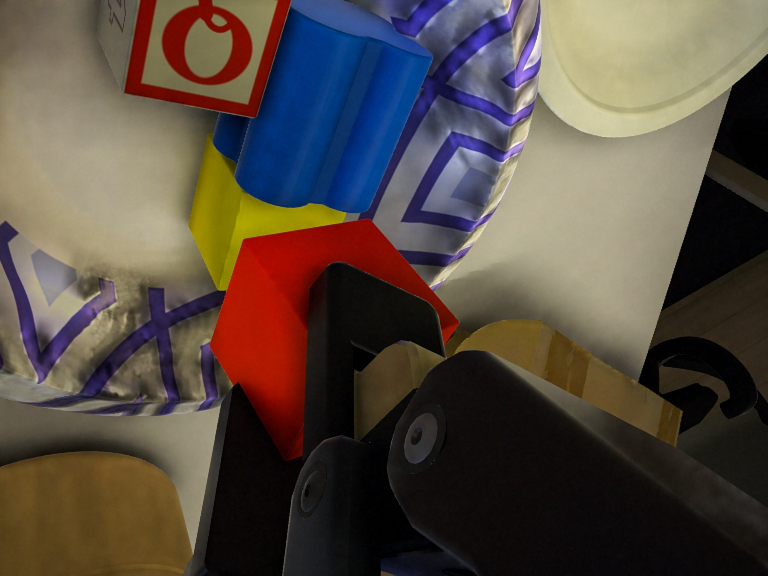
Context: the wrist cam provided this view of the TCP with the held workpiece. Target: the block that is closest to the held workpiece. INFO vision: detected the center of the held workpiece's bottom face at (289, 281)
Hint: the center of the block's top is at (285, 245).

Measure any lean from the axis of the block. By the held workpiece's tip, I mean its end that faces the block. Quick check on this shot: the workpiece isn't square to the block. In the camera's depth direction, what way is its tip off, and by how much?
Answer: Toward the camera, 13°
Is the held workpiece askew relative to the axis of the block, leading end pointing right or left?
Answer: Left
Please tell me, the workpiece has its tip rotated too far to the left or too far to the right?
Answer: Too far to the left.
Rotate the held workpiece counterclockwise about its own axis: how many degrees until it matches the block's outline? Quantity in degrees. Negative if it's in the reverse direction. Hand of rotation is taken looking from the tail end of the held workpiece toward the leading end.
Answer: -3
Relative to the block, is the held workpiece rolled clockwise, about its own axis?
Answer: No
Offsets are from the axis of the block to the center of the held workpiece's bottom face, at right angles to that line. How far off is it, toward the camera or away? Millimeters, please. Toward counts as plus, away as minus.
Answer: +17.4 mm
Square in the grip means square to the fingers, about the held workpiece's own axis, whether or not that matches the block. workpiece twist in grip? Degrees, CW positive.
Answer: -13°
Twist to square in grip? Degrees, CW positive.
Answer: +13°
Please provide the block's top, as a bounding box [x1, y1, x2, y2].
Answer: [216, 191, 353, 292]
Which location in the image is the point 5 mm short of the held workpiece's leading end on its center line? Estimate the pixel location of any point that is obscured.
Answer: (302, 299)
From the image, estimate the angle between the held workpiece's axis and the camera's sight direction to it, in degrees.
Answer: 59 degrees
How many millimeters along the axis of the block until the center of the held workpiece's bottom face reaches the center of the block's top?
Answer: 28.6 mm
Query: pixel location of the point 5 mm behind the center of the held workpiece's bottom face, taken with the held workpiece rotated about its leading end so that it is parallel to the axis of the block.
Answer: (299, 297)
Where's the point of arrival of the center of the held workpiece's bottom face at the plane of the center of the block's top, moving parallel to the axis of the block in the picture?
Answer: (243, 204)
